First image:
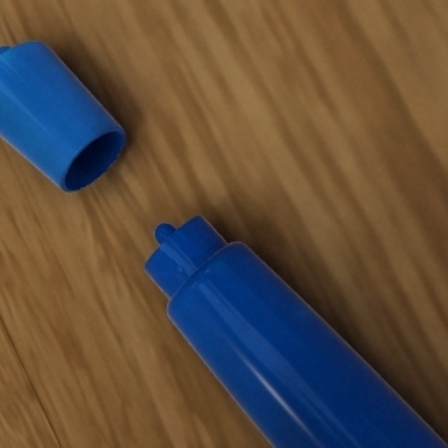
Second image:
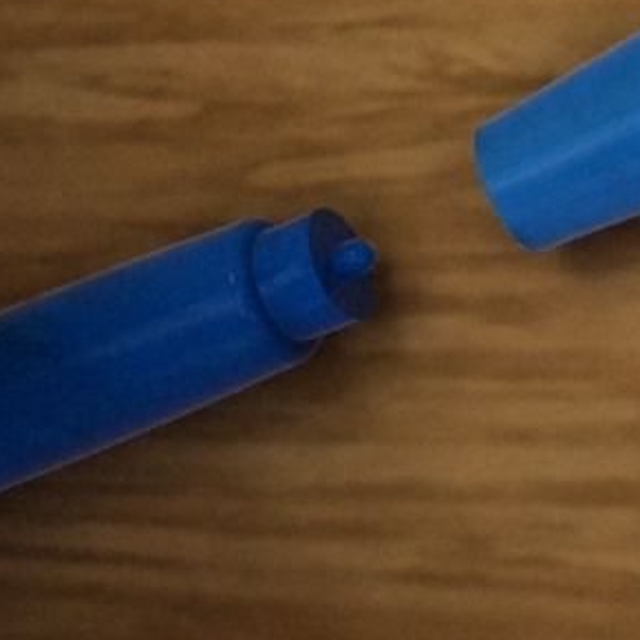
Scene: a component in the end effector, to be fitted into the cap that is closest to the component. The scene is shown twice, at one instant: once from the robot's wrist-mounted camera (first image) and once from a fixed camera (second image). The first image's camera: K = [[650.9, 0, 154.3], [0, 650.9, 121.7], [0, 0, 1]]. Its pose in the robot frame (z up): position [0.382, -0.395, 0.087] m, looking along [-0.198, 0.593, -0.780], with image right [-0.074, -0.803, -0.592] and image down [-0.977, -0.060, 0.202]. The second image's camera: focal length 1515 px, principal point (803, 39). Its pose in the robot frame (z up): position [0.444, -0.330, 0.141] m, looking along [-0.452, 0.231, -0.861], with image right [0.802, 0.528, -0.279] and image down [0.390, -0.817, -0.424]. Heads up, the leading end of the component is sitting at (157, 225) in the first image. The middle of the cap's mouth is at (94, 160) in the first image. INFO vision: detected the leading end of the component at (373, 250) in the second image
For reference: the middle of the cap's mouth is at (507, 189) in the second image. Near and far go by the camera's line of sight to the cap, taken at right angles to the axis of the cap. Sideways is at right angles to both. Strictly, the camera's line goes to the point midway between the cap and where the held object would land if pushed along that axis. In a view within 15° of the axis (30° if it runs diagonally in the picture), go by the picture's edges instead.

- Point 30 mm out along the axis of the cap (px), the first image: (225, 289)
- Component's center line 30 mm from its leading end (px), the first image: (296, 378)
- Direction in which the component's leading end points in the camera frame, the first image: [-0.66, -0.67, 0.33]
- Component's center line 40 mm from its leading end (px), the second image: (39, 385)
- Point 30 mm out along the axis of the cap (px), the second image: (253, 310)
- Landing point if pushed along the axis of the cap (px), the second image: (506, 186)
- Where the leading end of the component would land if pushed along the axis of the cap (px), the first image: (93, 162)
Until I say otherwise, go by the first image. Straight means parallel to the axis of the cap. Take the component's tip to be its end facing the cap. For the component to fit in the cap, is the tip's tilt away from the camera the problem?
No
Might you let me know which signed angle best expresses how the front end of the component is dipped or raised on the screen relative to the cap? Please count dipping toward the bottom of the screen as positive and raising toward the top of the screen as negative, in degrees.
-3°
